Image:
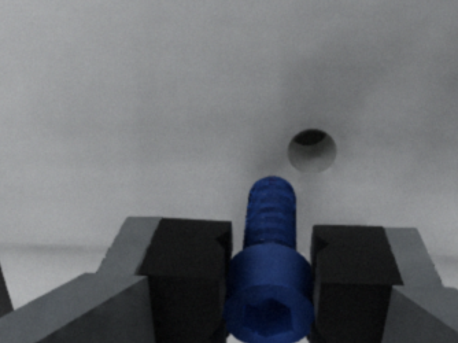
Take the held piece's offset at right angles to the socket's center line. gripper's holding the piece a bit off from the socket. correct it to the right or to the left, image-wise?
to the right
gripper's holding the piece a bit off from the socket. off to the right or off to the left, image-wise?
to the left
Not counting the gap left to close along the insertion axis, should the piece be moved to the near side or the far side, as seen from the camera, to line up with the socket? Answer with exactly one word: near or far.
near
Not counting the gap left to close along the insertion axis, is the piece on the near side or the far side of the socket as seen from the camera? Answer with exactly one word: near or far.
far
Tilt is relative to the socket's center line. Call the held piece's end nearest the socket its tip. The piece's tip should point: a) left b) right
a
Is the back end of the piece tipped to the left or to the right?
left
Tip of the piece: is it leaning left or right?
Right.
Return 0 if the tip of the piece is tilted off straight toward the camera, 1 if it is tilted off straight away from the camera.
0
